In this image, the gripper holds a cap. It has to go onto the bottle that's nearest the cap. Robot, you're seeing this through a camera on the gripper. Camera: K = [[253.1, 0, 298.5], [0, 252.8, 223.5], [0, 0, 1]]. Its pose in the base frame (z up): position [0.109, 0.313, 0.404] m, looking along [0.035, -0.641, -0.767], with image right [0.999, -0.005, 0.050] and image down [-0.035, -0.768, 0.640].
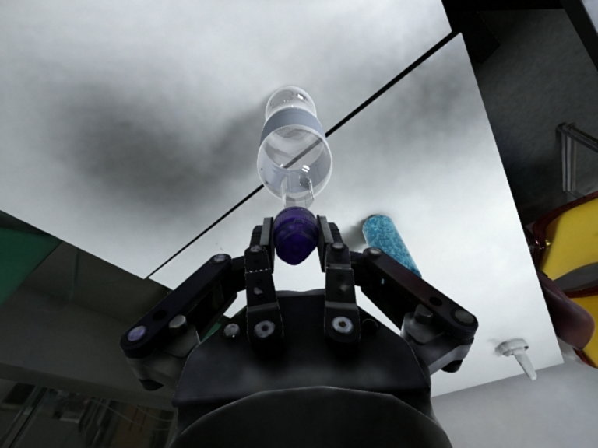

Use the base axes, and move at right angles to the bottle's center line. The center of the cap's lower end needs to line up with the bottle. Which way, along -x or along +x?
+x

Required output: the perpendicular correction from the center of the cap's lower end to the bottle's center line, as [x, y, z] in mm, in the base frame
[2.7, 3.2, 0.0]

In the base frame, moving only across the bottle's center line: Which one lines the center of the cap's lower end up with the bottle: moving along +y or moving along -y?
+y

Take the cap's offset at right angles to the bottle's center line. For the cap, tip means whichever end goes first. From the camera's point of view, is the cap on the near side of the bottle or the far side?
The far side.

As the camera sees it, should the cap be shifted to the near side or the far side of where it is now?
the near side

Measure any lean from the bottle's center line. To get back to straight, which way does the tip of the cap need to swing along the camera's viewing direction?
Toward the camera

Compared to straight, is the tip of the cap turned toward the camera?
No

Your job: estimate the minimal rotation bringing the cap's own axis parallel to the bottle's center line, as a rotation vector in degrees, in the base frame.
[11, 0, 0]
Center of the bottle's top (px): (297, 199)
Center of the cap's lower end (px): (295, 226)
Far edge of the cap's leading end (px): (296, 245)
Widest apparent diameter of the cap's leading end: 45 px
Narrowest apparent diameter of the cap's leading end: 40 px
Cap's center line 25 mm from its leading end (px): (296, 246)
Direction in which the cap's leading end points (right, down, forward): [-0.04, -0.48, 0.88]
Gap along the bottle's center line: 30 mm
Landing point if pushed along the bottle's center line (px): (293, 202)
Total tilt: 11°
